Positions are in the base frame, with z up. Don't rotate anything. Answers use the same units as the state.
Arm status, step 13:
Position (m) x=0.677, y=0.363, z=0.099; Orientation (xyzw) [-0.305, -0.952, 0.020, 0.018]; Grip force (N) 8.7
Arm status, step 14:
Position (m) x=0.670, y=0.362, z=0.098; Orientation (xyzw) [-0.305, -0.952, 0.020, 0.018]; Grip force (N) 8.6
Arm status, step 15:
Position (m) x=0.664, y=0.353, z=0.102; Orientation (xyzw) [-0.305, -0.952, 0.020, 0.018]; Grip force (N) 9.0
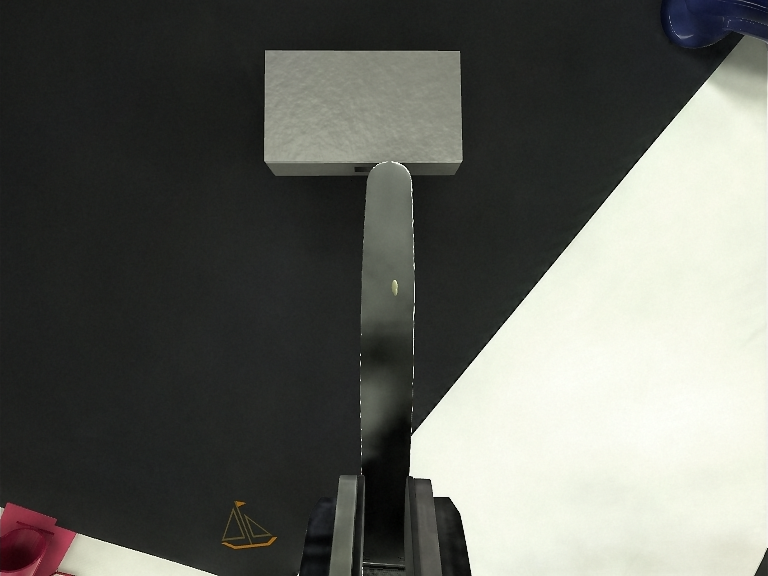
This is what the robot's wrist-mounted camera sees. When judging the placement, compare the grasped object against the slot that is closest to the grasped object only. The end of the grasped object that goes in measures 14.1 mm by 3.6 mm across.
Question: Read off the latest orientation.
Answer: [-0.305, -0.952, 0.020, 0.018]
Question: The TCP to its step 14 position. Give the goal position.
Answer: x=0.670, y=0.362, z=0.098
